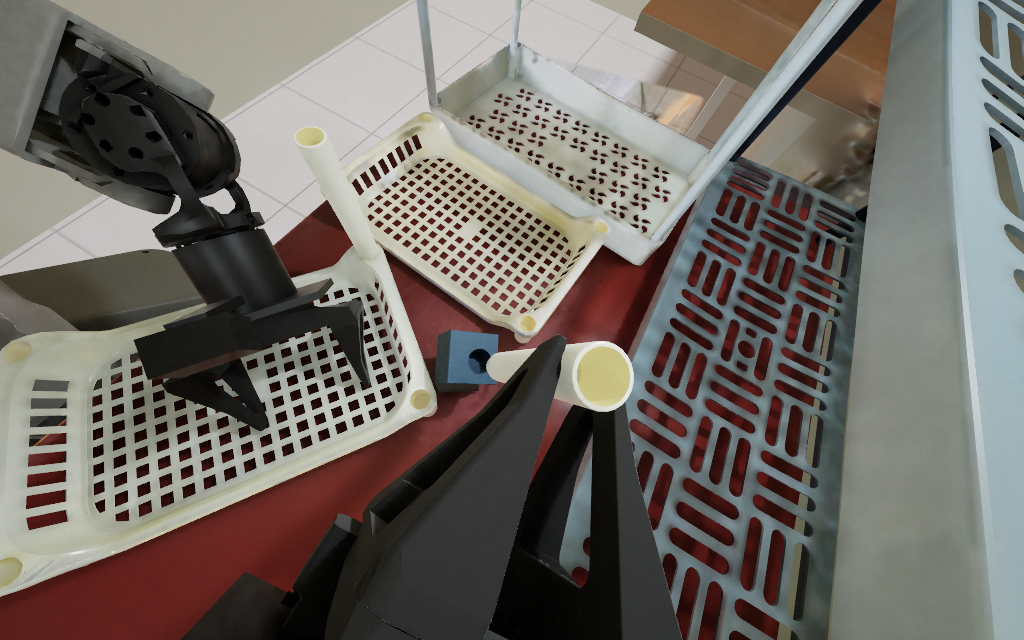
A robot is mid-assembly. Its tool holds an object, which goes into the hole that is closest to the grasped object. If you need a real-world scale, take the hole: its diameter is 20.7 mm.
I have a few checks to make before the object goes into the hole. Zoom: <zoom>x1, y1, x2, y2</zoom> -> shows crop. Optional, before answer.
<zoom>420, 310, 560, 450</zoom>
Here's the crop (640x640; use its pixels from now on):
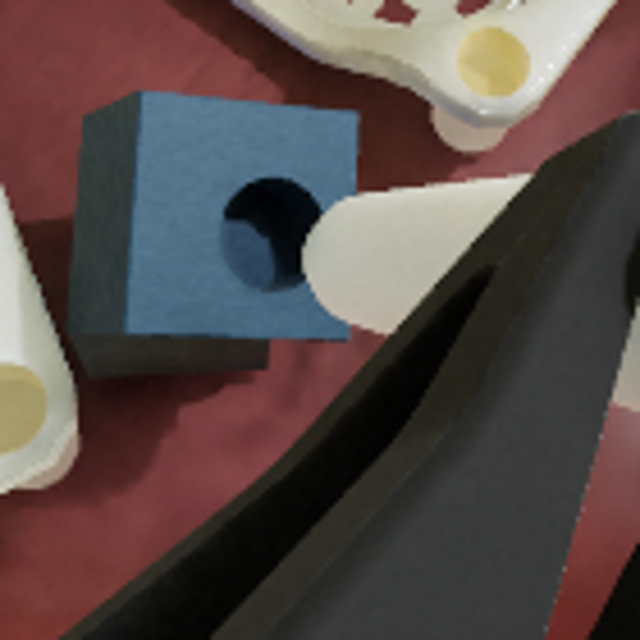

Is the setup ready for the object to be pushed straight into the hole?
Not yet. Swing the object's back end 12.0° farther from the camera, pivoting on its leading end. Move the object 5.2 mm up in the image and 4.4 mm farther from the camera. Then slide it straight in.
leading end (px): (349, 257)
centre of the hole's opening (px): (273, 234)
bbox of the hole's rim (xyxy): [219, 176, 326, 292]
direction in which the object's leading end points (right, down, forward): [-0.26, 0.12, 0.96]
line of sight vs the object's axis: 12.4°
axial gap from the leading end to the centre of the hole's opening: 42.3 mm
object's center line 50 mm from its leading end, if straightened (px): (513, 244)
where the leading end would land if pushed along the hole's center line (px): (253, 265)
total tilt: 12.1°
